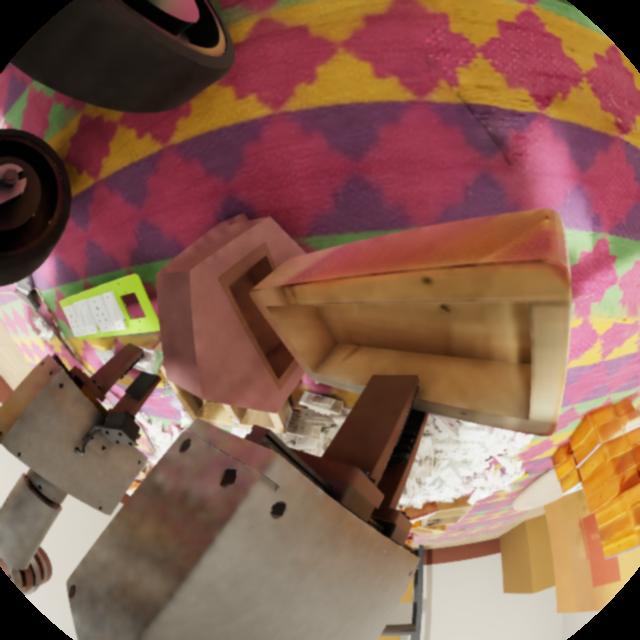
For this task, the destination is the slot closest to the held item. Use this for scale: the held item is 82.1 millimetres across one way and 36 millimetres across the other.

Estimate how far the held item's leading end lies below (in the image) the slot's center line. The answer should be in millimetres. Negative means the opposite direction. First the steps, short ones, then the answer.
Leading end at [297, 322], slot at [272, 320]
Gap along the axis ≈ 18.3 mm
Pushed straight in, it lands at [278, 320]
Its miss has a component of 1.1 px toward the top of the picture
Scale that way ≈ 1.36 px/mm
Offset = 1.1 / 1.36 = 0.8 mm
Answer: -0.8
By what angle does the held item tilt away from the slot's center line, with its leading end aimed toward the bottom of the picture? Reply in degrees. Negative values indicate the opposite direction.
2
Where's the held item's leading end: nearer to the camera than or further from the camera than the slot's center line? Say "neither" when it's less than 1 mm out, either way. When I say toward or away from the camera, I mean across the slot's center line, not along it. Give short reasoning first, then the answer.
Leading end at [297, 322], slot at [272, 320]
Gap along the axis ≈ 18.3 mm
Pushed straight in, it lands at [278, 320]
Its miss has a component of 6.0 px further from the camera
Scale that way ≈ 0.9 px/mm
Offset = 6.0 / 0.9 = 6.7 mm
Answer: further
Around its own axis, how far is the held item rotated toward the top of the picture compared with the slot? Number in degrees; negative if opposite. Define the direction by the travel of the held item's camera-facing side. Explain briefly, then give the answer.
Across its leading end, its midline runs from [267, 277] to [323, 361]
Matched to the slot, that would run from [269, 276] to [322, 362]
So it's rolled about 2° toward the bottom of the picture
Answer: -2
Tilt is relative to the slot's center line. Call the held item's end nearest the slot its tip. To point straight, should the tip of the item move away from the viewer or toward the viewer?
toward
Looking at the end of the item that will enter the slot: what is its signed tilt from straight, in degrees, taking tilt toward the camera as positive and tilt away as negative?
-18°
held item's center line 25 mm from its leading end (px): [320, 324]
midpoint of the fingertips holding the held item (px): [401, 393]
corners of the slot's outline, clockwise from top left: [228, 286], [266, 255], [304, 345], [278, 380]
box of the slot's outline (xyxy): [228, 255, 304, 380]
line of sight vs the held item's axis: 35°
